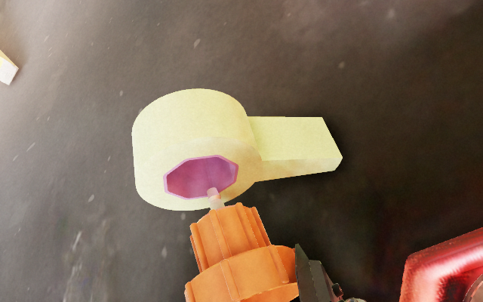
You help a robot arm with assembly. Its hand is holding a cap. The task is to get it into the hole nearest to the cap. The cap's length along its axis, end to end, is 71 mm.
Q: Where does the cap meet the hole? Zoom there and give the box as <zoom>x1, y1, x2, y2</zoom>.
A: <zoom>90, 62, 330, 302</zoom>
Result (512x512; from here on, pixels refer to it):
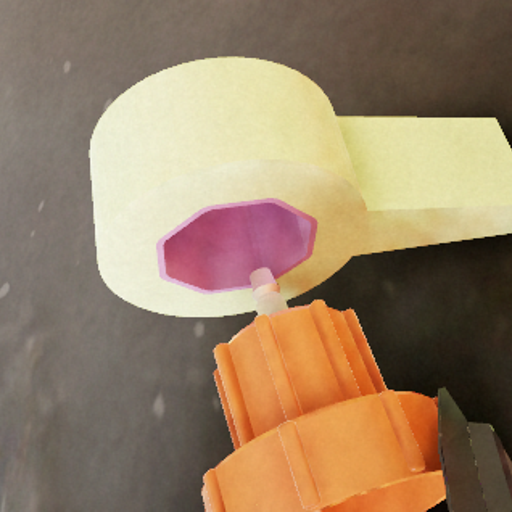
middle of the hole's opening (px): (238, 249)
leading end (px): (259, 273)
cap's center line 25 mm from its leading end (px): (287, 351)
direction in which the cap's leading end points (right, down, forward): [-0.34, -0.77, 0.54]
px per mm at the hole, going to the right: 3.6
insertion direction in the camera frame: [-0.24, -0.78, 0.58]
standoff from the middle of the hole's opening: 0.48 cm
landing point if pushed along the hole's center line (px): (256, 259)

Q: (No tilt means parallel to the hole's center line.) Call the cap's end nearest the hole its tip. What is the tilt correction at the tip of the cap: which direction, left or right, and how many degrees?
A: Right, 6.0°

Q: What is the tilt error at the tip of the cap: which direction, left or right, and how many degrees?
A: Left, 6.0°

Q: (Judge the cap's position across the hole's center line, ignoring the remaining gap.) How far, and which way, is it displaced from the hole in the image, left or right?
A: 4.5 mm right

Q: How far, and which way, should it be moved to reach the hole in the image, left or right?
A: 4.5 mm left

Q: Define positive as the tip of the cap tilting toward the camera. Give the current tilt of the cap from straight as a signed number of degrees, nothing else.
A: 1.9

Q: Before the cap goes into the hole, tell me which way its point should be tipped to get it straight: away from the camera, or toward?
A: Away

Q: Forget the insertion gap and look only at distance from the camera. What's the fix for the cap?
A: Move it toward the camera.
